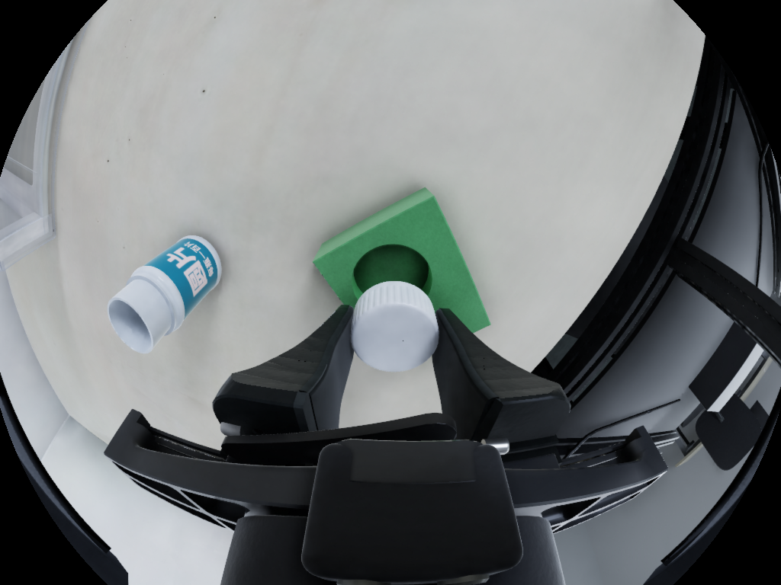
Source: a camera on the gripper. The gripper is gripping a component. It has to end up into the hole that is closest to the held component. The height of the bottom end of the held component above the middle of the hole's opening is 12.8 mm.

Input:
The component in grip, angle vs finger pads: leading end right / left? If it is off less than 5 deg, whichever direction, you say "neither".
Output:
neither
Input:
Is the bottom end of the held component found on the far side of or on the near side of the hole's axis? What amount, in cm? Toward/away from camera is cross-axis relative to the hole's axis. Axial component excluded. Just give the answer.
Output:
1.04 cm to the far side
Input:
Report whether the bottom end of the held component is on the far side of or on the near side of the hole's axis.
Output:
Far side
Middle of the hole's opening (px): x=392, y=282
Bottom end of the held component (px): x=393, y=316
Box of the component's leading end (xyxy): [354, 280, 433, 347]
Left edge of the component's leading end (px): x=354, y=319
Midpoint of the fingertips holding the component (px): x=394, y=324
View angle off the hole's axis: 28 deg
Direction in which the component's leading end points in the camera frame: [-0.02, -0.48, 0.88]
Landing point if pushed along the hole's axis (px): x=392, y=301
